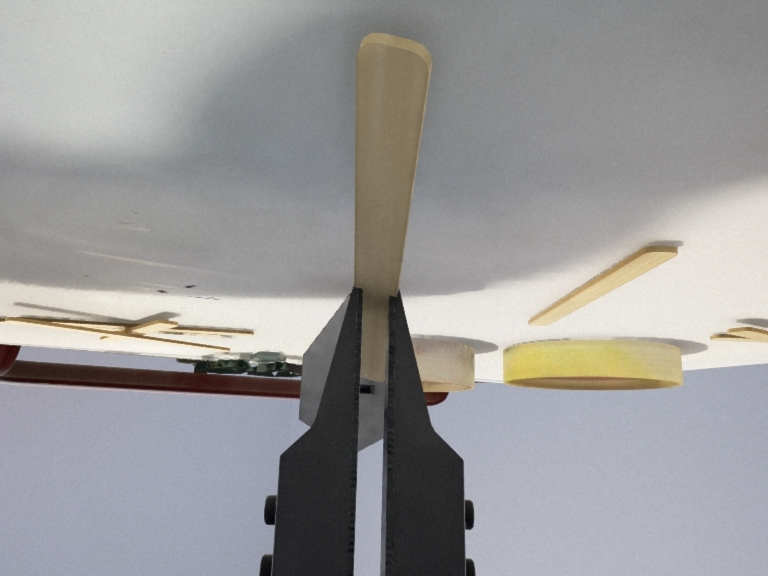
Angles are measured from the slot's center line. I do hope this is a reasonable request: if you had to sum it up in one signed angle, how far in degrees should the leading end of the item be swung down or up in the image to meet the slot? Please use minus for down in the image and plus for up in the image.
+14°

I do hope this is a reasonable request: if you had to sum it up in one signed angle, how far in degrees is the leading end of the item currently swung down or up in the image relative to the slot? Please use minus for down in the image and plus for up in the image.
-14°

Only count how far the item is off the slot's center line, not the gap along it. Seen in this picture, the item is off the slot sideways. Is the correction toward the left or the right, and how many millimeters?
Toward the left, 4 mm

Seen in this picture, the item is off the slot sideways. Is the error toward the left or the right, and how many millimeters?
Toward the right, 4 mm

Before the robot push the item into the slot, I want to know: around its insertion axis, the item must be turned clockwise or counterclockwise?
Counterclockwise

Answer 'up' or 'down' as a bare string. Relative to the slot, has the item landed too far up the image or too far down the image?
up

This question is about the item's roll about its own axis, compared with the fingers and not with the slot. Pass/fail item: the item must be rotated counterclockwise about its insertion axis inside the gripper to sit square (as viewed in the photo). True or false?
True

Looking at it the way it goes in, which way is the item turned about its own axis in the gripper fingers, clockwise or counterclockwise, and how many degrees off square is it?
15° clockwise
